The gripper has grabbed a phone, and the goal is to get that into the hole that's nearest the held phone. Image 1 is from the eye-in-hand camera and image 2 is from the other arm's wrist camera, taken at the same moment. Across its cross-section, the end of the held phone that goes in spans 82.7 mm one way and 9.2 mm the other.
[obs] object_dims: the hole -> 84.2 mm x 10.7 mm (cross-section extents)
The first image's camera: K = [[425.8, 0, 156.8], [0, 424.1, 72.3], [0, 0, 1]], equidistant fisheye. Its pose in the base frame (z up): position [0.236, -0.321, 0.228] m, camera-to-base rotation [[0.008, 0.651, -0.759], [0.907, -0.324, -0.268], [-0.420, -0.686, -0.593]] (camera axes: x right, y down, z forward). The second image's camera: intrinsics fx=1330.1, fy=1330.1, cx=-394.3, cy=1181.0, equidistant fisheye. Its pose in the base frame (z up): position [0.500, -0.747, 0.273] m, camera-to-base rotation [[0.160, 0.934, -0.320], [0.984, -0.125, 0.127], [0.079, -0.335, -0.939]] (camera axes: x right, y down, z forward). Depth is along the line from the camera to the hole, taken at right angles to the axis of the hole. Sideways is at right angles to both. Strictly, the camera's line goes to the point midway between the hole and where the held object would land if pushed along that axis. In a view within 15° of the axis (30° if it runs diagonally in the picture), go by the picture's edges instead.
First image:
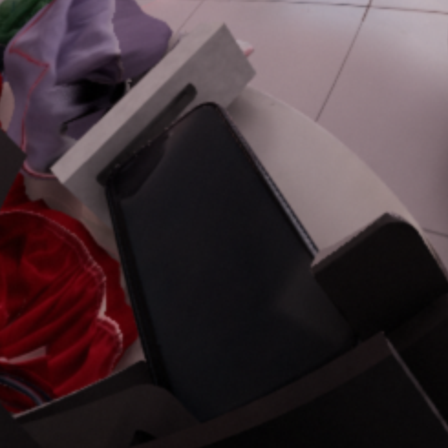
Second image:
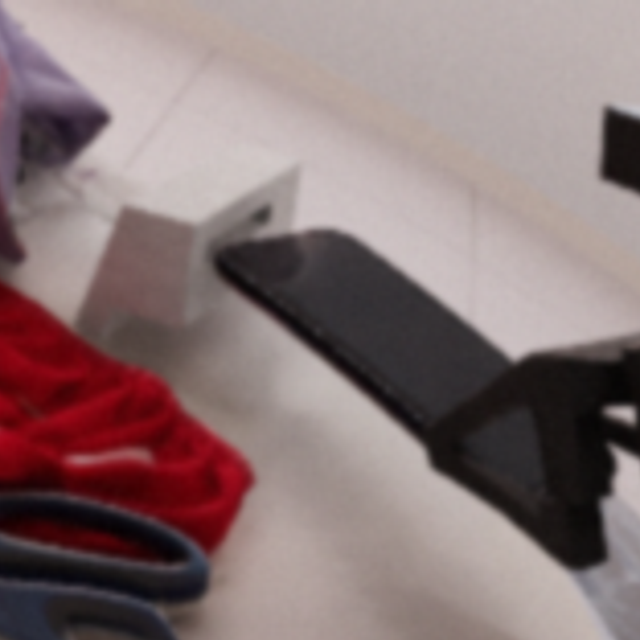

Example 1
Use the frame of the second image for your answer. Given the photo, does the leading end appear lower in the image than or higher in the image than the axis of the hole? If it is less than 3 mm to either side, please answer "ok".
ok

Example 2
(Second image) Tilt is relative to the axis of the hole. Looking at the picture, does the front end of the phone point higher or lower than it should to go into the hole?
higher

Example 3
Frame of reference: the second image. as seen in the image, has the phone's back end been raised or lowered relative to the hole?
it's been lowered.

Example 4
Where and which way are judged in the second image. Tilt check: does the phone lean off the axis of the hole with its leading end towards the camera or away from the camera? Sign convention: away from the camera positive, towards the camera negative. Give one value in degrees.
+20

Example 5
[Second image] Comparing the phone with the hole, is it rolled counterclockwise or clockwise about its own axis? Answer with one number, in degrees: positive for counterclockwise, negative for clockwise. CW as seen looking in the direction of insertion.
+6

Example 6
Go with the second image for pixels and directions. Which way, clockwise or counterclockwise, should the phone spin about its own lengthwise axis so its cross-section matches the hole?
Clockwise
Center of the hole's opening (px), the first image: [148, 134]
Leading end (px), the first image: [158, 139]
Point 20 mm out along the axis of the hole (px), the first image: [164, 142]
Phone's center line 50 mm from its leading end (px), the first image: [183, 200]
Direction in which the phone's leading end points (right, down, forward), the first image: [-0.24, -0.47, 0.85]
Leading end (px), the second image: [269, 242]
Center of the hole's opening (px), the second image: [239, 232]
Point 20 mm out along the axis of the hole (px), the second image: [285, 247]
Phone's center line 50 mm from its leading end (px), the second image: [360, 309]
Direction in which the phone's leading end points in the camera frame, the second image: [-0.45, -0.82, 0.35]
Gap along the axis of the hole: 13 mm
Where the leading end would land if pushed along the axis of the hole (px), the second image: [239, 232]
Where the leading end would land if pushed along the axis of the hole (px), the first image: [148, 134]
